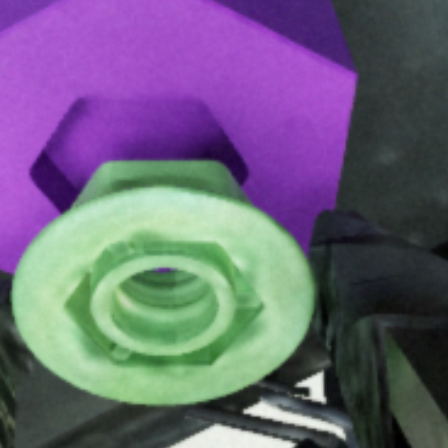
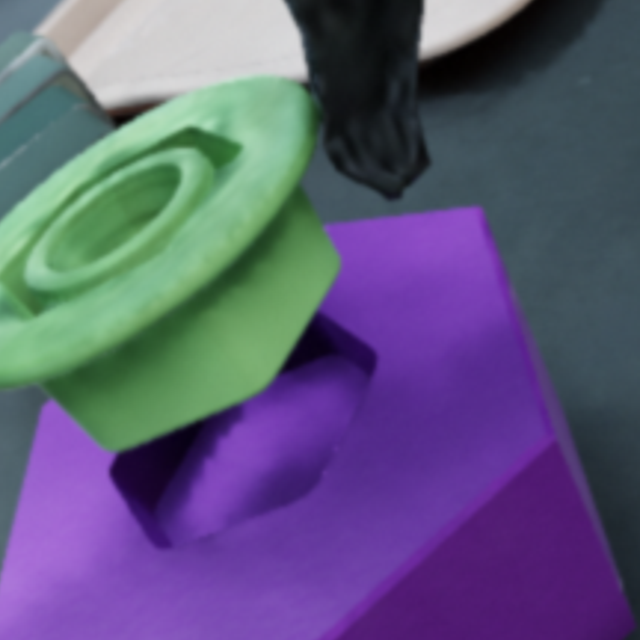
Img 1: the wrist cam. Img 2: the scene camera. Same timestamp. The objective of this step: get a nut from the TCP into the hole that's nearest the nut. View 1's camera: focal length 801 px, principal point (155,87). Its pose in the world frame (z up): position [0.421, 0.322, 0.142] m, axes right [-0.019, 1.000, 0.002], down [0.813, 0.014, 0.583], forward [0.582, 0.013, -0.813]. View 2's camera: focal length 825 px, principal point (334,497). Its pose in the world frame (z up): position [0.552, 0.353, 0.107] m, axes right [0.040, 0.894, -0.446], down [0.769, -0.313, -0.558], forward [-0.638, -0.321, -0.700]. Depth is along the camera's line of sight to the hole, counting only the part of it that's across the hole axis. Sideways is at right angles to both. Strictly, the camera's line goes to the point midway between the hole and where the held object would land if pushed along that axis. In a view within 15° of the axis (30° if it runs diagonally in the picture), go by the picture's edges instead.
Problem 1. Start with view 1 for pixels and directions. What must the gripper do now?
Tilt the nut's tail end 3° away from the camera, pivoting on its leading end. Shift the nut 3.0 mm left and 0.8 mm toward the camera. Then push it straight in.
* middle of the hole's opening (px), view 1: (139,174)
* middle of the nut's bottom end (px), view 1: (162,233)
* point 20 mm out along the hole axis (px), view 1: (136,289)
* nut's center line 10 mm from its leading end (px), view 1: (163,292)
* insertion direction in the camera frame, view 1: [0.00, -0.58, 0.81]
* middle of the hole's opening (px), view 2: (235,416)
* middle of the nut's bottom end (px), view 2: (201,335)
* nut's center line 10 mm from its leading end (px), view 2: (131,240)
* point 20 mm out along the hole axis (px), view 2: (102,258)
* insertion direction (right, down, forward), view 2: [0.45, 0.56, 0.70]
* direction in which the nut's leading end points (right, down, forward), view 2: [0.44, 0.60, 0.66]
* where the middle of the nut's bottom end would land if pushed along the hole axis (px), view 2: (263,411)
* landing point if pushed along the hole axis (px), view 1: (161,178)

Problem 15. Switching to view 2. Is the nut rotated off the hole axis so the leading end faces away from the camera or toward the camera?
toward

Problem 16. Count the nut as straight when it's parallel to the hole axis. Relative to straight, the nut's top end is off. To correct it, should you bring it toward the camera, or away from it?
toward
